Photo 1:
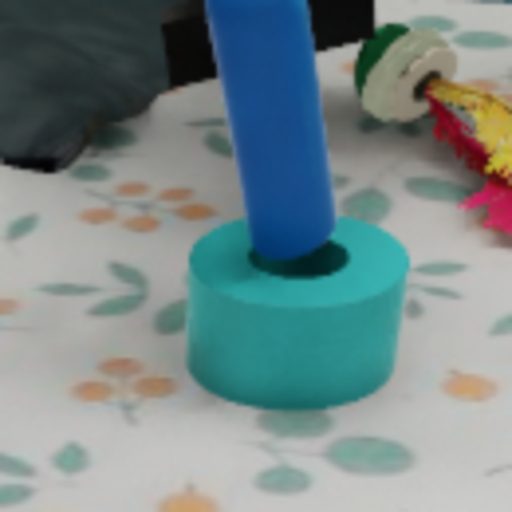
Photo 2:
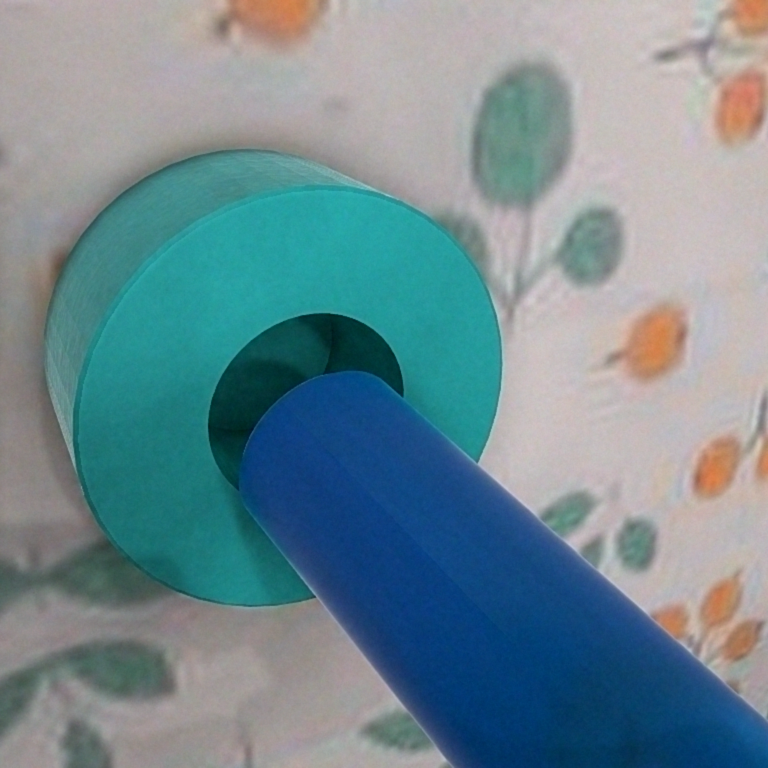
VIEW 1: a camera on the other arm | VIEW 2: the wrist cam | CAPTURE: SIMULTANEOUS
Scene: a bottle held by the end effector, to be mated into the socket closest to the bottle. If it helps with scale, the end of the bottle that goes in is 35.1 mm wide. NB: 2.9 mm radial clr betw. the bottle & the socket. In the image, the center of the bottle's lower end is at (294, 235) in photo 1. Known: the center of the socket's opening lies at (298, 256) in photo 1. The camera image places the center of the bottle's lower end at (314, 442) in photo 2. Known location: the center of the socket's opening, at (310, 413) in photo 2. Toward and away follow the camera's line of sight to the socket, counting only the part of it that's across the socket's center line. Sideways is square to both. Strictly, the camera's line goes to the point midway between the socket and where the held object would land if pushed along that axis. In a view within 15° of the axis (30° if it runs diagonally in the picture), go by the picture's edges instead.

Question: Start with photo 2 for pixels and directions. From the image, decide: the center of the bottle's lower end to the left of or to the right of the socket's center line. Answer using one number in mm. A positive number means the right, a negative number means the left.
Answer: -3.2

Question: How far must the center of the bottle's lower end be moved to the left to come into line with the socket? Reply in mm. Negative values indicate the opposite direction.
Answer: -3.2

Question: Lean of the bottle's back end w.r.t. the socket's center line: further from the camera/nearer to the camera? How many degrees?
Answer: 17° further

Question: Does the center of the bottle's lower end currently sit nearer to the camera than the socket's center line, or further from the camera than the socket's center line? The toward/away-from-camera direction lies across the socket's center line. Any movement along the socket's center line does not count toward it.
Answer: Further

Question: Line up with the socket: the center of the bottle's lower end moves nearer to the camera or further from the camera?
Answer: Nearer

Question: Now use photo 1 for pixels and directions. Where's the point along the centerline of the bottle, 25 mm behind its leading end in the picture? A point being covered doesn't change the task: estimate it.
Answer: (284, 173)

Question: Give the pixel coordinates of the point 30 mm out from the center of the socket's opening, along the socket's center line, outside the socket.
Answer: (305, 175)

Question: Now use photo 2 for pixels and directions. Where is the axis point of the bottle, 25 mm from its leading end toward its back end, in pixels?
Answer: (391, 524)

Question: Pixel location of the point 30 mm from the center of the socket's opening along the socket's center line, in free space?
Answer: (375, 483)

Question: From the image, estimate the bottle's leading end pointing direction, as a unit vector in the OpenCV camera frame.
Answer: [-0.58, -0.52, 0.63]

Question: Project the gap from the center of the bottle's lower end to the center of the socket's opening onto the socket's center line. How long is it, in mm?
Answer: 7.1 mm

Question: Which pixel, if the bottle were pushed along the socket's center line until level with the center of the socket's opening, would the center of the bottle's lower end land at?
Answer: (300, 427)

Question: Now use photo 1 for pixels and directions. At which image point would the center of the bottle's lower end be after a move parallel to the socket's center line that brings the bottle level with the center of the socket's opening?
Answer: (293, 253)

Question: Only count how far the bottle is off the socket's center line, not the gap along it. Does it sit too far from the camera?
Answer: Yes.

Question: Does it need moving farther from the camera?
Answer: No.
